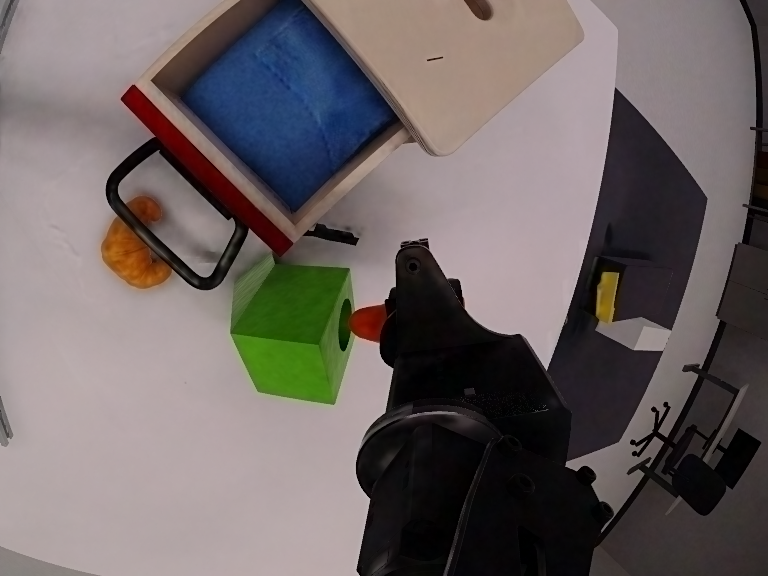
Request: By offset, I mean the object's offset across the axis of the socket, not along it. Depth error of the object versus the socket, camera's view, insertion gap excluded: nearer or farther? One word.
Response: nearer

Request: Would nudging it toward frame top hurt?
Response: Yes

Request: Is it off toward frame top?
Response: Yes

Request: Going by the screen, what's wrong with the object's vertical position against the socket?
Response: It's high
